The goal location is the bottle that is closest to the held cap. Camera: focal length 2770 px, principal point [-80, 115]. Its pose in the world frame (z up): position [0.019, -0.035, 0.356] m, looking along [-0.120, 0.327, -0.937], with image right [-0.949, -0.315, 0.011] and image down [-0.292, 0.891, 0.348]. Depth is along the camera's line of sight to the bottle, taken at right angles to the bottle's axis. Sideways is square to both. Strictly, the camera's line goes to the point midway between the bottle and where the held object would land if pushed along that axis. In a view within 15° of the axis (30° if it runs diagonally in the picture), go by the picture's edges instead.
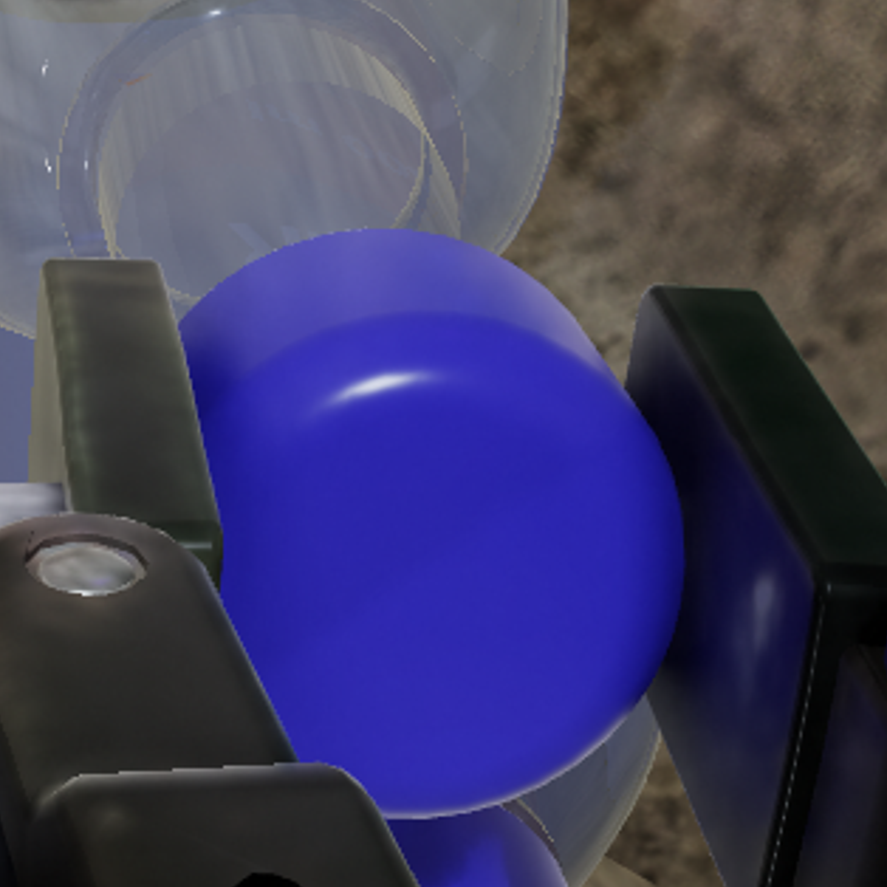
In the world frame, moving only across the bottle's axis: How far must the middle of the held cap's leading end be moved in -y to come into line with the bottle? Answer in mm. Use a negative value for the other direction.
1
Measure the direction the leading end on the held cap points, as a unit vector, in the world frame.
[-0.04, 0.09, -0.99]
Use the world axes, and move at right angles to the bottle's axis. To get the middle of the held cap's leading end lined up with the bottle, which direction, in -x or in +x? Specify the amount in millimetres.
+x, 2 mm
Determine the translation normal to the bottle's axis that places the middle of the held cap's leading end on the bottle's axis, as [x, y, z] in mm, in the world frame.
[1.6, -1.1, 0.0]
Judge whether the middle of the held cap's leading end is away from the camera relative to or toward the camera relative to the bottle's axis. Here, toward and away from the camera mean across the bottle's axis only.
Away
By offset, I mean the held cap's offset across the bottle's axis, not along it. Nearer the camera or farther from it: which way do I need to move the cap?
Nearer the camera.
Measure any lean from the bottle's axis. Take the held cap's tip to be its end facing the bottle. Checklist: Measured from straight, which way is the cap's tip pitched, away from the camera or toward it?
The tip is pitched 6° away from the camera.
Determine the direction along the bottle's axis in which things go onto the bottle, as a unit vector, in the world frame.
[0.00, 0.00, -1.00]
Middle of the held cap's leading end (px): [370, 463]
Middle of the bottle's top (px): [286, 245]
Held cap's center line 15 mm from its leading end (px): [412, 561]
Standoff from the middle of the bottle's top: 31 mm
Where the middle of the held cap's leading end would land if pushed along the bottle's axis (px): [300, 265]
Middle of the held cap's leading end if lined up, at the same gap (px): [353, 441]
